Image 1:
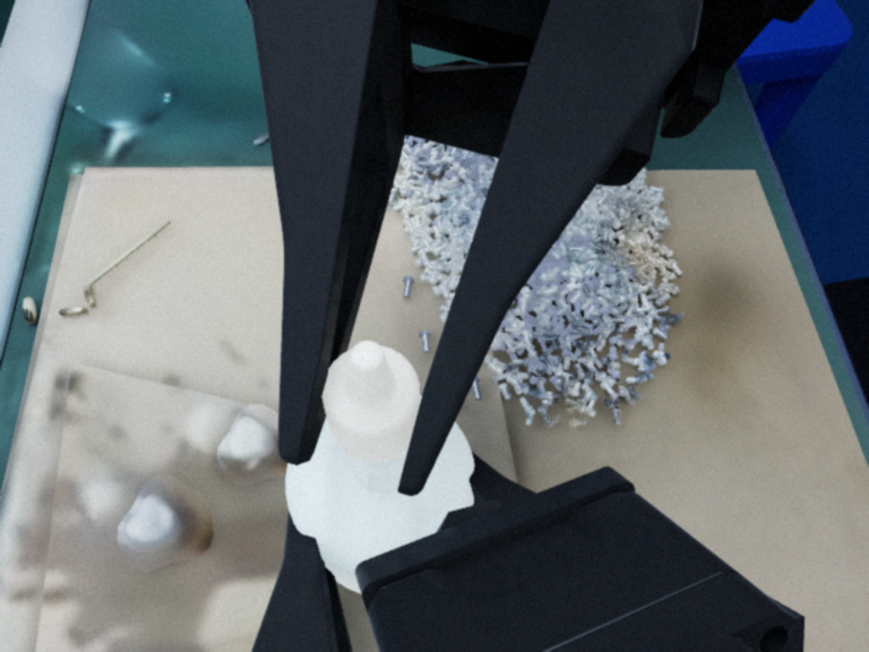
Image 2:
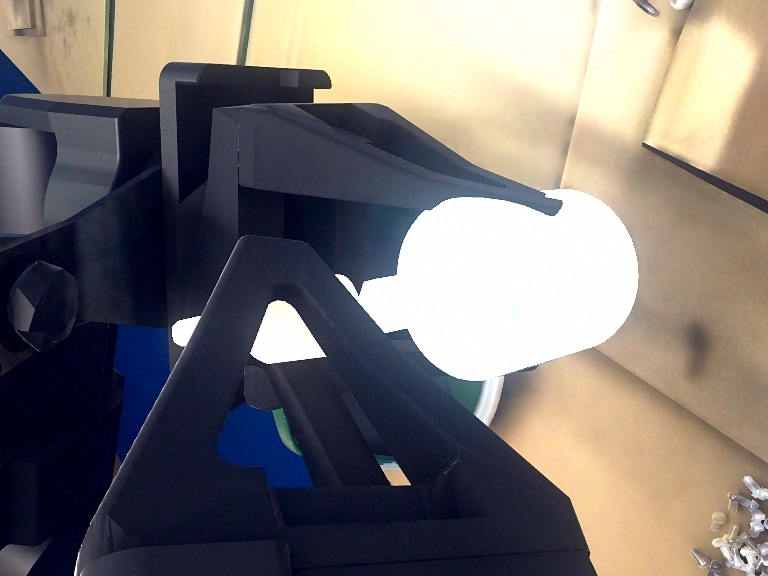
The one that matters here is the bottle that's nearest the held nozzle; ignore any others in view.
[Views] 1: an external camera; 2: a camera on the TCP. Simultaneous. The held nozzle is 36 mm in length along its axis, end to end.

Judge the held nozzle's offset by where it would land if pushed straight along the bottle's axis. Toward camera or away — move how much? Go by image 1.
2 mm toward the camera.

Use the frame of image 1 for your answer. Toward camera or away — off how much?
2 mm away from the camera.

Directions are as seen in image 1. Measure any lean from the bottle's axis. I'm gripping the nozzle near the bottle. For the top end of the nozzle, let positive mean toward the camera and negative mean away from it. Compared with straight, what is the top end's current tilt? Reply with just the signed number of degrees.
6

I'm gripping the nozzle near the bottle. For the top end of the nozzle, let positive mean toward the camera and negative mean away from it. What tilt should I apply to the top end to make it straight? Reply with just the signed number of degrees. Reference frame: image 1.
-6

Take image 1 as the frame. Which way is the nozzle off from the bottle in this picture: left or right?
left

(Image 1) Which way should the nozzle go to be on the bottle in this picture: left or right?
right

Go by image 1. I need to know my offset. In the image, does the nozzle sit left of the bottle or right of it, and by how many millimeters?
Left of it, 1 mm
